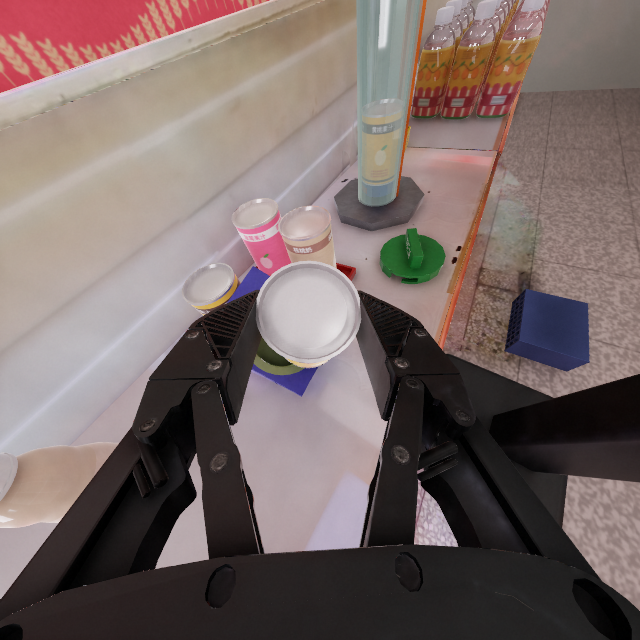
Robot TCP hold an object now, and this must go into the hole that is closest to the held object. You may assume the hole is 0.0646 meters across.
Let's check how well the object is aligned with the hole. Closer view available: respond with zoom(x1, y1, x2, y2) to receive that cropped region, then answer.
zoom(210, 260, 390, 440)
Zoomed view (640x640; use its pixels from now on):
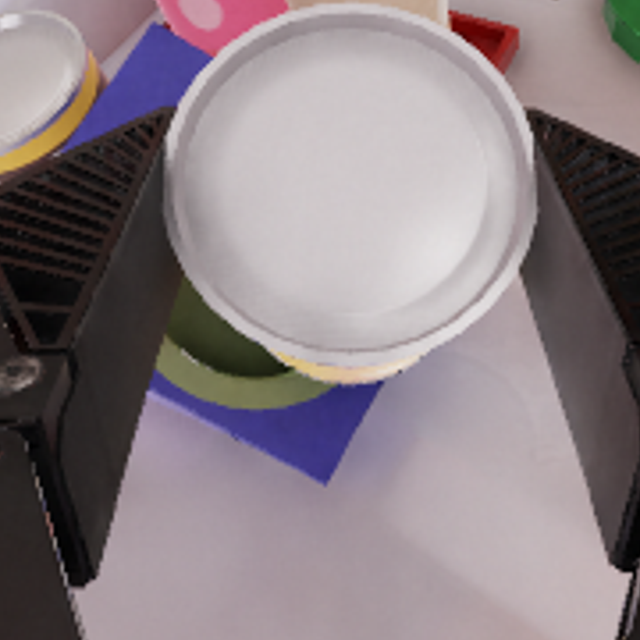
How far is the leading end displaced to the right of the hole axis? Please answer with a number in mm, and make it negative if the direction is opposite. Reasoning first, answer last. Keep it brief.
Leading end at x=350, y=272, hole at x=262, y=262
Gap along the axis ≈ 5.9 mm
Pushed straight in, it lands at x=347, y=274
Its miss has a component of 84.4 px to the right
Scale that way ≈ 3.53 px/mm
Offset = 84.4 / 3.53 = 23.9 mm
=> 23.9
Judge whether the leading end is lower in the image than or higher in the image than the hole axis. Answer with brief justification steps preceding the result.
Leading end at x=350, y=272, hole at x=262, y=262
Gap along the axis ≈ 5.9 mm
Pushed straight in, it lands at x=347, y=274
Its miss has a component of 10.4 px toward the bottom of the picture
Scale that way ≈ 3.52 px/mm
Offset = 10.4 / 3.52 = 3.0 mm
=> lower
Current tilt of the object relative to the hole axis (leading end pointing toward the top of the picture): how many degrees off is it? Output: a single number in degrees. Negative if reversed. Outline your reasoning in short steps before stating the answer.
Leading end at x=350, y=272
50 mm back along its center line: x=351, y=232
If it were straight, that would be at x=388, y=250
The difference has a component of 17.2 px toward the top of the picture
At about 4.58 px/mm, that's 17.2 / 4.58 = 3.8 mm
Its tail end leans asin(3.8 / 50) = 4° that way, so its leading end points toward the bottom of the picture
=> -4
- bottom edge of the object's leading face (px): x=349, y=385
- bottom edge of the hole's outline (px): x=259, y=380
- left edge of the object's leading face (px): x=239, y=273
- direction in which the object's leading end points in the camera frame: [-0.05, 0.25, 0.97]
